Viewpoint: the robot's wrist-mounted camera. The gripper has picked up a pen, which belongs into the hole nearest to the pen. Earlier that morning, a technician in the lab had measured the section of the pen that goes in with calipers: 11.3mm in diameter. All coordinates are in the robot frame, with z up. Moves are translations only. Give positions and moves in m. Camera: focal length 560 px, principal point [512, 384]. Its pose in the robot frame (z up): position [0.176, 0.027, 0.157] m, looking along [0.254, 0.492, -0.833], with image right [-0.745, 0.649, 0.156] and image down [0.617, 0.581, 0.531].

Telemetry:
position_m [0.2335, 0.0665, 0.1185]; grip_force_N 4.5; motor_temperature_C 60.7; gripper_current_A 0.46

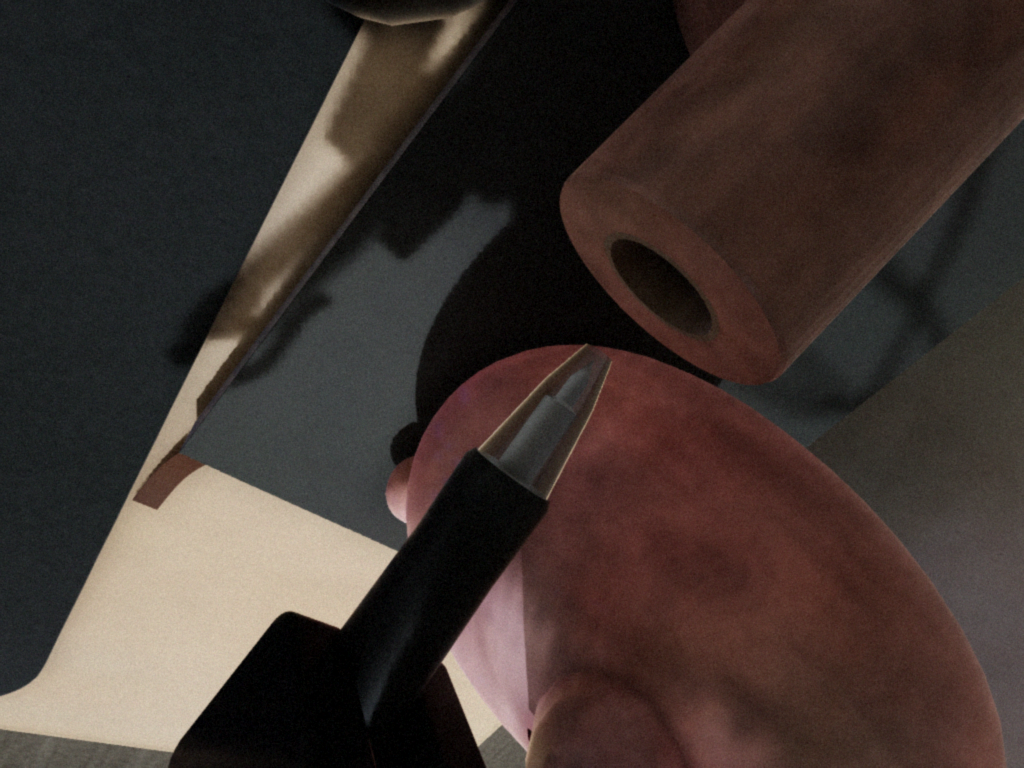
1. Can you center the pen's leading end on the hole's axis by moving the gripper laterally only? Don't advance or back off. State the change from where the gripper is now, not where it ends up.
[0.0006, 0.0008, -0.0016]
